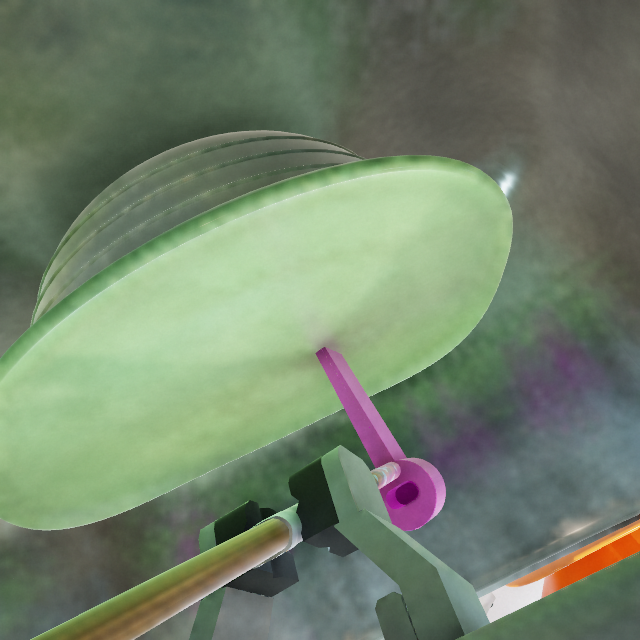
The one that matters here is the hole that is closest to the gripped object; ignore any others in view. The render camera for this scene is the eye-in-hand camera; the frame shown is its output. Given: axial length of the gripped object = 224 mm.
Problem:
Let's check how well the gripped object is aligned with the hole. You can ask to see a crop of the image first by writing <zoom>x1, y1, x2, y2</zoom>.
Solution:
<zoom>330, 420, 470, 560</zoom>
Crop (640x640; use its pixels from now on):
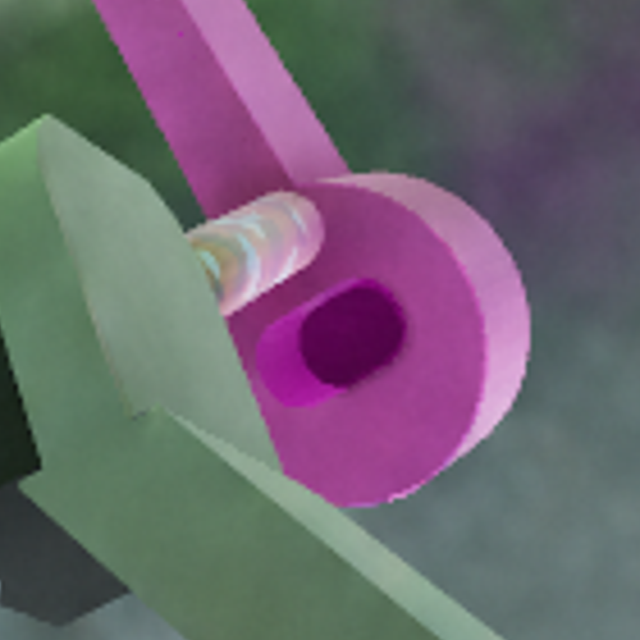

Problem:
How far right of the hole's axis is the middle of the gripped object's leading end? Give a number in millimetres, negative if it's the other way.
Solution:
-6.2

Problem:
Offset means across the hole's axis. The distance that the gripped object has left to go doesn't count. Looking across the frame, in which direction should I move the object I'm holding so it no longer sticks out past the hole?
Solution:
To the right.

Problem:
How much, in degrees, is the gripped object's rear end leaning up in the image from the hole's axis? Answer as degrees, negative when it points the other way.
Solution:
-3.2

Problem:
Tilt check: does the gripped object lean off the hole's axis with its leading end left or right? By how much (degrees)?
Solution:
left, 2.2 degrees

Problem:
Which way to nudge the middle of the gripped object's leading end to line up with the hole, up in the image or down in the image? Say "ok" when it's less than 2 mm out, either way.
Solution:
down

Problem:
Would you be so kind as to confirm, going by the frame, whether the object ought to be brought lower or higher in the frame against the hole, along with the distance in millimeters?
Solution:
Lower, 8.2 mm
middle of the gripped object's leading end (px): (257, 247)
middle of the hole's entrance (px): (330, 342)
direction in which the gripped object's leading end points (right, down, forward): [0.34, 0.15, 0.93]
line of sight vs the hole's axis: 14.6 degrees

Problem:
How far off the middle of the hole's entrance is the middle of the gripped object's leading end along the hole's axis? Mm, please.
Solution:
Unclear from nearly end-on: probably 0 to 11 mm. A look from the side would settle it.
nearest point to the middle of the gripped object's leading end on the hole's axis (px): (326, 344)
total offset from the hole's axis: 10.3 mm
